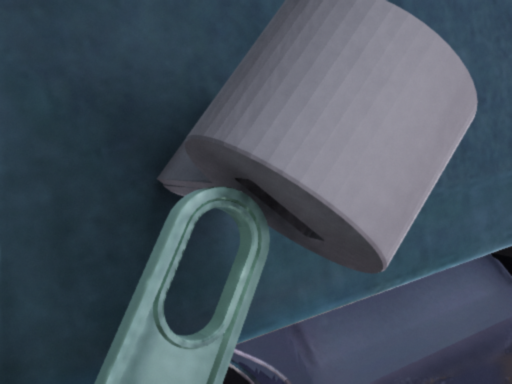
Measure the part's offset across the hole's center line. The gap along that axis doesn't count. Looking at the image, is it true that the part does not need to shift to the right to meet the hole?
No
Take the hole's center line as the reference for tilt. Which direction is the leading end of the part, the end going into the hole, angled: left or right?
left
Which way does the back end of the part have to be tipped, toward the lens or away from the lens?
Away from the lens
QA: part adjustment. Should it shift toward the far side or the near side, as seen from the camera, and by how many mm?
Far side, 6 mm
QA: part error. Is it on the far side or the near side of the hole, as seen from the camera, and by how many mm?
Near side, 6 mm
